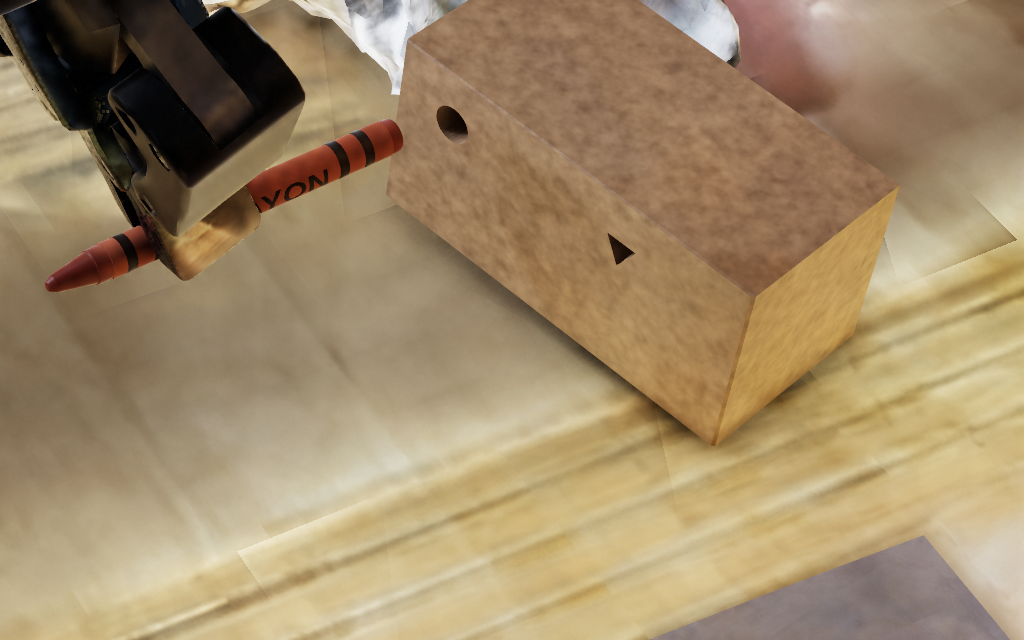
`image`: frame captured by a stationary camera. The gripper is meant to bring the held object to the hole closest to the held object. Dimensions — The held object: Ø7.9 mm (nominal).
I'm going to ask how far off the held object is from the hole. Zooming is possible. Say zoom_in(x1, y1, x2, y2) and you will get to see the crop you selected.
zoom_in(230, 0, 480, 250)
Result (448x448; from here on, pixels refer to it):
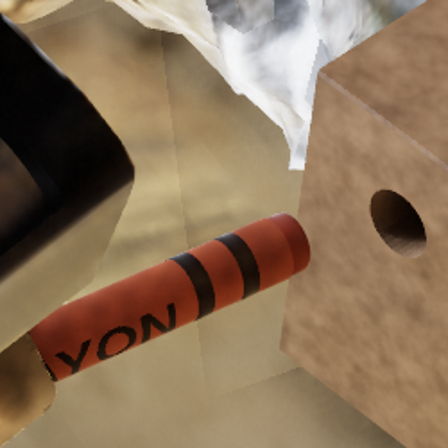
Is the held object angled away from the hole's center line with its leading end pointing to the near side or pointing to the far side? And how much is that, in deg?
6 deg to the near side
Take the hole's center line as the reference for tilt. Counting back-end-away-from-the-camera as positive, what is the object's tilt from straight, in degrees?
6 degrees
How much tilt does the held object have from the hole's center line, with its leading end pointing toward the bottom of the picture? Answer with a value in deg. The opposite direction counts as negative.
9
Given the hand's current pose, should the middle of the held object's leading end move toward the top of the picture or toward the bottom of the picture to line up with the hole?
down
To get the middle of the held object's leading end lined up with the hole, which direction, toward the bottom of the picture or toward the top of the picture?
down
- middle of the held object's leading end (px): x=294, y=240
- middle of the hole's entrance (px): x=398, y=223
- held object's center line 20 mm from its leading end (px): x=156, y=300
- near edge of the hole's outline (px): x=416, y=211
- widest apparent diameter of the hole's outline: 77 px
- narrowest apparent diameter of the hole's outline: 44 px
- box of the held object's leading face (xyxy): [276, 210, 313, 269]
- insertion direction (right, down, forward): [0.67, -0.49, 0.55]
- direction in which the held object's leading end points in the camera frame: [0.79, -0.39, 0.47]
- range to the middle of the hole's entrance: 67.7 cm
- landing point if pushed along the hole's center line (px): x=380, y=183
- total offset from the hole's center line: 5.4 mm
